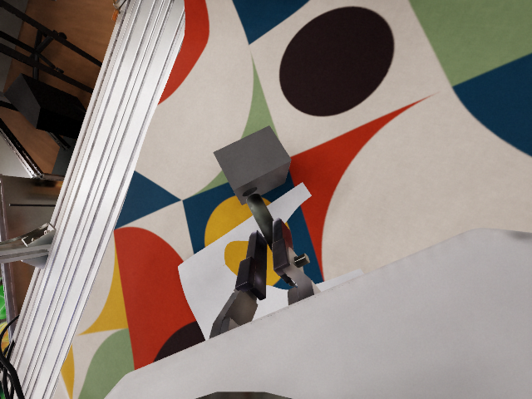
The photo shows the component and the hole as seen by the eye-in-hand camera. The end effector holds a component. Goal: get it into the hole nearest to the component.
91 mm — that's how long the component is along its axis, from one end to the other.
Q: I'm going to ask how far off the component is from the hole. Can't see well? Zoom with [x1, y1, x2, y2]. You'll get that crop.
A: [190, 150, 290, 250]
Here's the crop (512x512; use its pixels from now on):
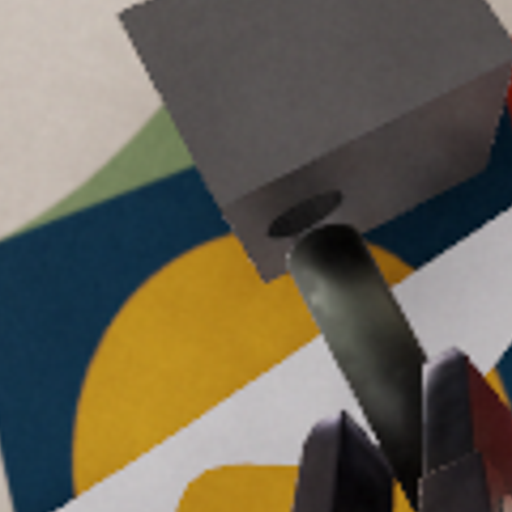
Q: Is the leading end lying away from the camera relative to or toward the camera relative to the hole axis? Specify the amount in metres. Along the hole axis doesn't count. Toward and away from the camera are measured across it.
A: Unclear from this view: probably between 0.0030 m toward and 0.0090 m away. A closer look or another angle would help.
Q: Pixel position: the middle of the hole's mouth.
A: (305, 215)
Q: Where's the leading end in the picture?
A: (313, 231)
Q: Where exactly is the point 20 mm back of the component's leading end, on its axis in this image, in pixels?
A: (362, 323)
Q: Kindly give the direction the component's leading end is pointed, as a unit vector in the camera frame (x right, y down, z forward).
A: [-0.47, -0.86, 0.20]
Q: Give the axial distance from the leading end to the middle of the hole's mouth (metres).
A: 0.0040
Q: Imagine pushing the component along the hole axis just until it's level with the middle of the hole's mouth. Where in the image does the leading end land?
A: (303, 213)
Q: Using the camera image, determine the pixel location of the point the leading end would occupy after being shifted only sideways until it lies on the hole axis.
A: (315, 233)
